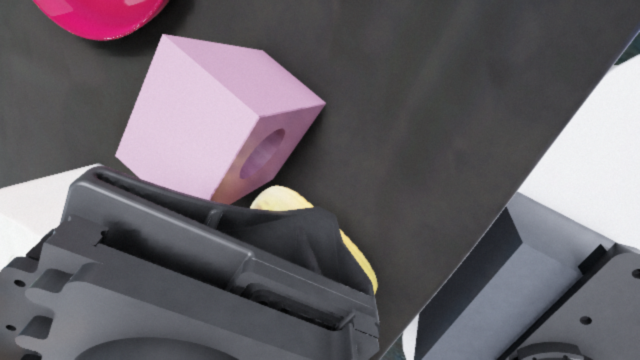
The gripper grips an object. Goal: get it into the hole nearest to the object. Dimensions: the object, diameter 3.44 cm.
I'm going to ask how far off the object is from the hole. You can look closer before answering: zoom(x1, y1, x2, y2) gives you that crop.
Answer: zoom(130, 110, 310, 290)
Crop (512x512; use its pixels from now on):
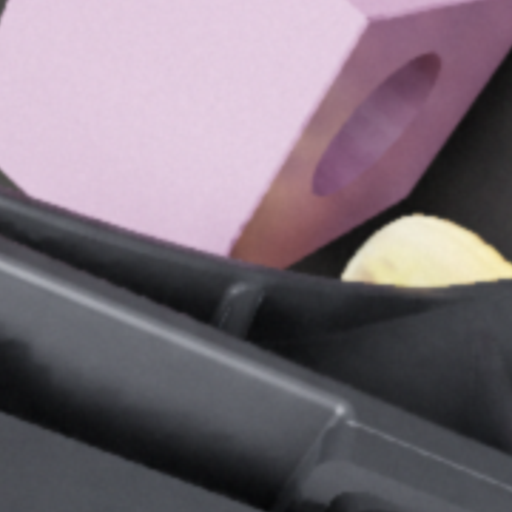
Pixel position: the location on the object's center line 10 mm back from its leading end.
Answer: (399, 282)
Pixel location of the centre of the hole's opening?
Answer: (378, 125)
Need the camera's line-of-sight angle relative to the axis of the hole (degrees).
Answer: 75 degrees
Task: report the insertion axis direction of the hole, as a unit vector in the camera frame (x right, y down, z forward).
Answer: [-0.76, -0.65, 0.08]
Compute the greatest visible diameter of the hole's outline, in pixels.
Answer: 186 px
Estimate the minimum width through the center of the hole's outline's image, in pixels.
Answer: 51 px
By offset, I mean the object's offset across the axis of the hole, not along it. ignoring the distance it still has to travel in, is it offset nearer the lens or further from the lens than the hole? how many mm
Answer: further from the lens, 5.4 mm
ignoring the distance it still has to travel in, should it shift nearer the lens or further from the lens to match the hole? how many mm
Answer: nearer the lens, 5.4 mm
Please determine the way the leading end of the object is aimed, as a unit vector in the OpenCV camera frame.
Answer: [-0.77, -0.63, 0.09]
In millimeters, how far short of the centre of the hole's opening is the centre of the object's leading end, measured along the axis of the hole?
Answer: 13.3 mm
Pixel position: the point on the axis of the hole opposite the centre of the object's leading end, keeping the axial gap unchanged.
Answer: (428, 168)
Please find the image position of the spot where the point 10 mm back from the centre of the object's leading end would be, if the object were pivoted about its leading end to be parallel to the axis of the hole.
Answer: (398, 283)
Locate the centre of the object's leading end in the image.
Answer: (361, 250)
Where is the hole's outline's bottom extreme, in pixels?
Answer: (314, 196)
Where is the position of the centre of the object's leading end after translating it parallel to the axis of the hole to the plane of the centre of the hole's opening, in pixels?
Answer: (312, 208)
